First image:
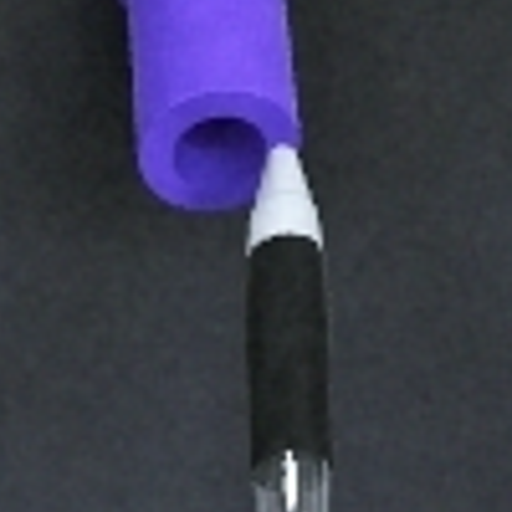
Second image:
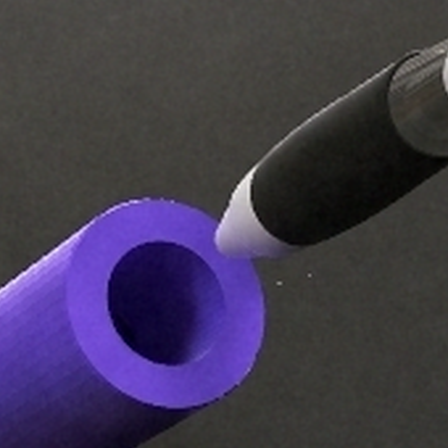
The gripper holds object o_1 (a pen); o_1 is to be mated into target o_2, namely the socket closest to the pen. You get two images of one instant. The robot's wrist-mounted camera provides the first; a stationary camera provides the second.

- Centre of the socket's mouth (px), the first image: (218, 153)
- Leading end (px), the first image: (281, 154)
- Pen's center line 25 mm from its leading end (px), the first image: (286, 296)
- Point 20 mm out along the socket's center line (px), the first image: (228, 262)
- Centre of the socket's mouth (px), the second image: (166, 303)
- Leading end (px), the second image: (231, 240)
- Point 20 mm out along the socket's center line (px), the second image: (242, 253)
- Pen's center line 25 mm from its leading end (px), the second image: (320, 181)
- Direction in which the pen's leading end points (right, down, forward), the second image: [-0.33, 0.21, 0.92]
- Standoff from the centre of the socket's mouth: 3.5 mm
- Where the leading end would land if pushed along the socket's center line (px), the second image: (217, 249)
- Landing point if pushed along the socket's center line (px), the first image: (279, 135)
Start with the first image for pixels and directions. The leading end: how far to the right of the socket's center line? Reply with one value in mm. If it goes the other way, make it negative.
9.0
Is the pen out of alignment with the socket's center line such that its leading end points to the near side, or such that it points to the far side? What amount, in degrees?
0 degrees
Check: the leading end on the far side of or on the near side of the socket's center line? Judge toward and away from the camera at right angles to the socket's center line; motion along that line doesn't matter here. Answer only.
Near side
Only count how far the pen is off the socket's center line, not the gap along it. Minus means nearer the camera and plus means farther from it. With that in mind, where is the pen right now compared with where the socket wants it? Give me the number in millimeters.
-1.5 mm
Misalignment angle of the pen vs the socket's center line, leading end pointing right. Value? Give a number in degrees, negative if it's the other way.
3
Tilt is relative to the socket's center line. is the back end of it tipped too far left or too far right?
left
